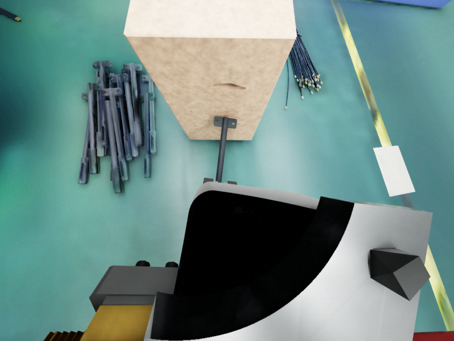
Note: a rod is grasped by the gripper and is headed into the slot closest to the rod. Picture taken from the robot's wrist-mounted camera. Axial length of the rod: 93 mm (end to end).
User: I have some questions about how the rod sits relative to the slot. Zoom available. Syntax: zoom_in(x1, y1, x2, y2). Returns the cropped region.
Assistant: zoom_in(160, 90, 260, 190)
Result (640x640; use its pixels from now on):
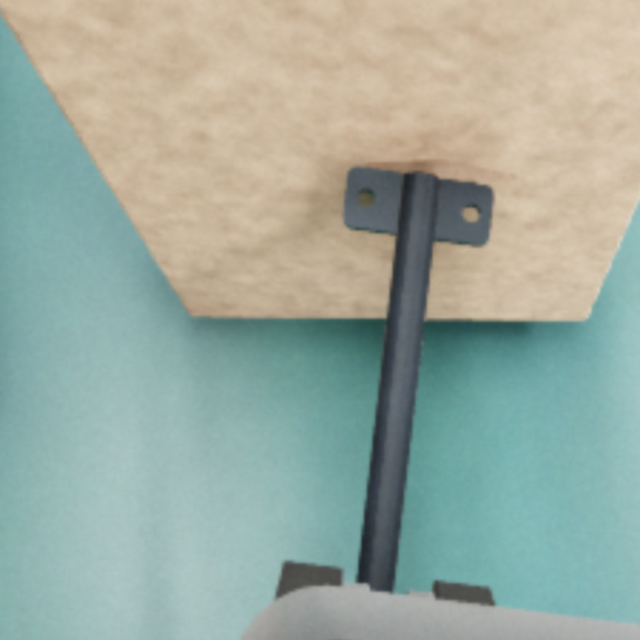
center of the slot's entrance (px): (441, 170)
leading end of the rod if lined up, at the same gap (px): (441, 185)
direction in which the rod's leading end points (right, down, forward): [0.11, -0.99, 0.00]

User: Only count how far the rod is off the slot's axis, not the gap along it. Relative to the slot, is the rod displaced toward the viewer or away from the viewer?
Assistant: Toward the viewer
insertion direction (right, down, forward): [0.01, -0.98, 0.20]

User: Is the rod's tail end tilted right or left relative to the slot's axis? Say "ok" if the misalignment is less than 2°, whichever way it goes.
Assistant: left

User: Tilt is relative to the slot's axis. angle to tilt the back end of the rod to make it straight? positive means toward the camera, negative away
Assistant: +11.5°

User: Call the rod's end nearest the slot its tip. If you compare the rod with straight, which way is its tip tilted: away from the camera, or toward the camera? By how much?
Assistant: Toward the camera, 11.5 degrees

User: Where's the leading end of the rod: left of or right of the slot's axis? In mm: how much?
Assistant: left, 2.3 mm

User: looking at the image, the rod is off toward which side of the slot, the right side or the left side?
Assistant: the left side
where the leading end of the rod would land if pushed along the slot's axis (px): (422, 160)
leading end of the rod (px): (422, 176)
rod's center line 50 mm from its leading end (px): (375, 582)
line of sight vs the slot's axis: 57.0°
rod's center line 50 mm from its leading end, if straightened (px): (417, 583)
